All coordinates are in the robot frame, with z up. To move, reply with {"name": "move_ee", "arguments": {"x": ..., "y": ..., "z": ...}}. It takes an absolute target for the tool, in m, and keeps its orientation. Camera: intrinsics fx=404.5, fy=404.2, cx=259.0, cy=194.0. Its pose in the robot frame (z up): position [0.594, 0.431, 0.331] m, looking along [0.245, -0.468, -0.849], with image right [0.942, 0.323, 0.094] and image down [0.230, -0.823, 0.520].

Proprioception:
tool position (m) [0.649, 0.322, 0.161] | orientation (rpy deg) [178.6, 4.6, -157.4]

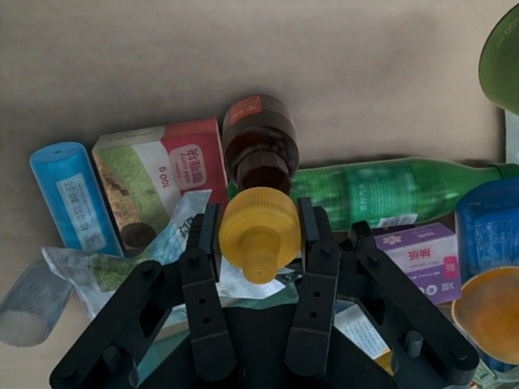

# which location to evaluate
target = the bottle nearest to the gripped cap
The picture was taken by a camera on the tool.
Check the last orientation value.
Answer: [178.6, 4.6, -157.4]
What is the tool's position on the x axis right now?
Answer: 0.649
